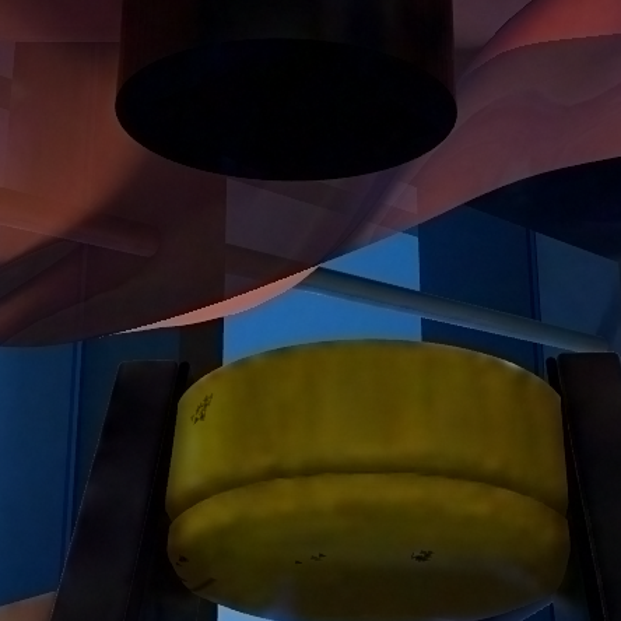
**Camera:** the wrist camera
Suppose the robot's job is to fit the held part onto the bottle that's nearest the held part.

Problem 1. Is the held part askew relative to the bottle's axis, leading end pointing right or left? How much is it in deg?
1.1° right
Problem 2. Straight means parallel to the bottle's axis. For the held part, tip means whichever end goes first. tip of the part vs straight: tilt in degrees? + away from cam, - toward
+16.7°
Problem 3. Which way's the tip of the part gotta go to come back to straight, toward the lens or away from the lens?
Toward
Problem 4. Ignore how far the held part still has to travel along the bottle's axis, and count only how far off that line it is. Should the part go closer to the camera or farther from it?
Closer
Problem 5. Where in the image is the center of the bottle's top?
[287, 121]
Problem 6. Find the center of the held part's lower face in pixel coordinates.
[370, 431]
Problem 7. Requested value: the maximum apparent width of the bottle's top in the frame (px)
343
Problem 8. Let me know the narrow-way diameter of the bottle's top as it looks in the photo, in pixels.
143
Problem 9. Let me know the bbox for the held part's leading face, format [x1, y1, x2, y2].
[174, 339, 567, 498]
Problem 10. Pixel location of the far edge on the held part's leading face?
[363, 498]
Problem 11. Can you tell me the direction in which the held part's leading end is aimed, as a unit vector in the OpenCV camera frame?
[0.01, -0.83, 0.56]
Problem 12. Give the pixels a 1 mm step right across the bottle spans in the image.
10.7
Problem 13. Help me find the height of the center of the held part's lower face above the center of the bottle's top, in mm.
26.7
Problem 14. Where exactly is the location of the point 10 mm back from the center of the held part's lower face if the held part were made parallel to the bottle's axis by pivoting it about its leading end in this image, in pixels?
[371, 533]
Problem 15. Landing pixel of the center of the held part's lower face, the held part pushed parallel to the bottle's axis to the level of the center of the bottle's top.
[367, 188]
